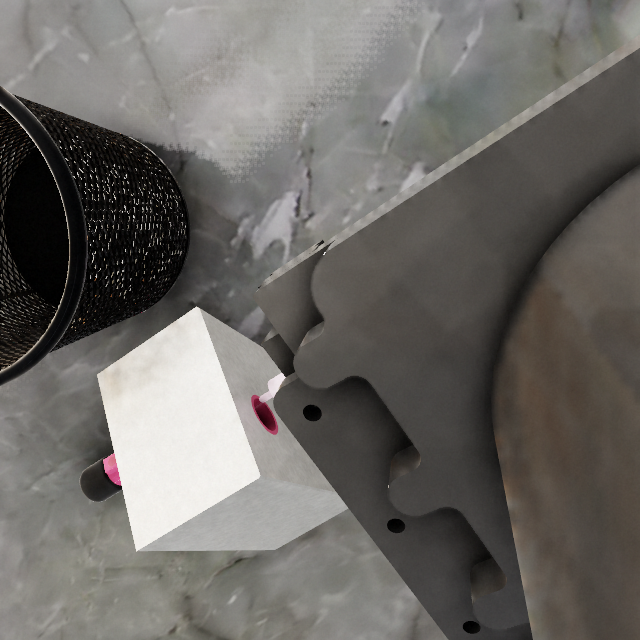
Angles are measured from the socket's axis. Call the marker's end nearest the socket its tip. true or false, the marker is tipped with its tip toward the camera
false

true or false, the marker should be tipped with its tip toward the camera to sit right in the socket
true

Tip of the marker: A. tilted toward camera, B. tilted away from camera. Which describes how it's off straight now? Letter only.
B

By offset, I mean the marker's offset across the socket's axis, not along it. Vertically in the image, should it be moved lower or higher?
Lower

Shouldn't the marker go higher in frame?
No
